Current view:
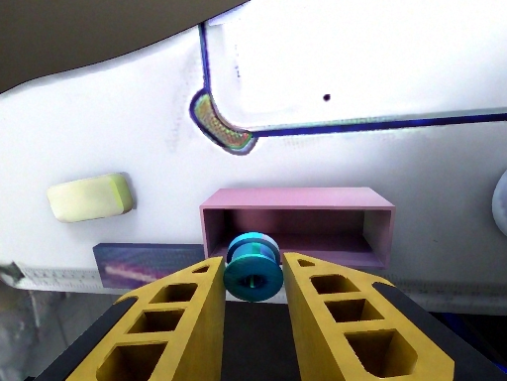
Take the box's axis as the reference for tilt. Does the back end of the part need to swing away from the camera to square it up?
No

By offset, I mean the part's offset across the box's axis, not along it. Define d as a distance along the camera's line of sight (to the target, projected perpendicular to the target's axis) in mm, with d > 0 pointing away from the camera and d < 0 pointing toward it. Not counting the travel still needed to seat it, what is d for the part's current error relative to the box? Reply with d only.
4.2

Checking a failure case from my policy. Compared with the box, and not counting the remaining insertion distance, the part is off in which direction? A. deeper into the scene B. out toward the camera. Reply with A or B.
A

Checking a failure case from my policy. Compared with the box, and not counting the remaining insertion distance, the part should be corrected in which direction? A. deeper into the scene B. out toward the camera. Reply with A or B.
B

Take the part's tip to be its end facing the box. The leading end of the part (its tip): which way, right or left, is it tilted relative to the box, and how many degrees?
Left, 9°

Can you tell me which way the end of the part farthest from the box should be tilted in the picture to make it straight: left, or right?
Left

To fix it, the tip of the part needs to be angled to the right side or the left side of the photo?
It needs to be angled to the right side.

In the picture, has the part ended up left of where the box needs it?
Yes
